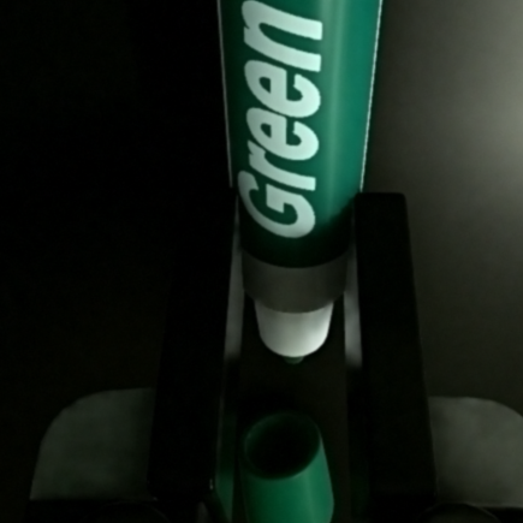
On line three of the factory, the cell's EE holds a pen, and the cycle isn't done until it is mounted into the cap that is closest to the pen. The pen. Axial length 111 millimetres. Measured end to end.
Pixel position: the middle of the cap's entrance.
(278, 442)
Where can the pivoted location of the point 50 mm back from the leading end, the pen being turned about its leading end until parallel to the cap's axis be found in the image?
(234, 89)
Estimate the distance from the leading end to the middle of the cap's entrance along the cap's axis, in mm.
25.1 mm
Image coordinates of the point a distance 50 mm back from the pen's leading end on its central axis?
(297, 105)
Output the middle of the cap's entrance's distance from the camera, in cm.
14.0 cm
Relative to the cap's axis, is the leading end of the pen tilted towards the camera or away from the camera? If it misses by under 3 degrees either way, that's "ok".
away
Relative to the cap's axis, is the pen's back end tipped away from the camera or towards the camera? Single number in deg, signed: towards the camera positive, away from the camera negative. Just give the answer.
8
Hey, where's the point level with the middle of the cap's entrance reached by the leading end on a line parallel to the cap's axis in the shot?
(312, 448)
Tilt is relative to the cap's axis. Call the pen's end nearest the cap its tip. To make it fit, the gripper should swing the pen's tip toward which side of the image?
Right
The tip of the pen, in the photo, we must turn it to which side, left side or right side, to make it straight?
right
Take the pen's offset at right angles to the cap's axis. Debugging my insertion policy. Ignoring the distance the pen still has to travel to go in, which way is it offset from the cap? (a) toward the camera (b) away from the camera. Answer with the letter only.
a
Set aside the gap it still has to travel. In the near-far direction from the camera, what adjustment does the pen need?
Move it farther from the camera.
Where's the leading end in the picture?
(292, 356)
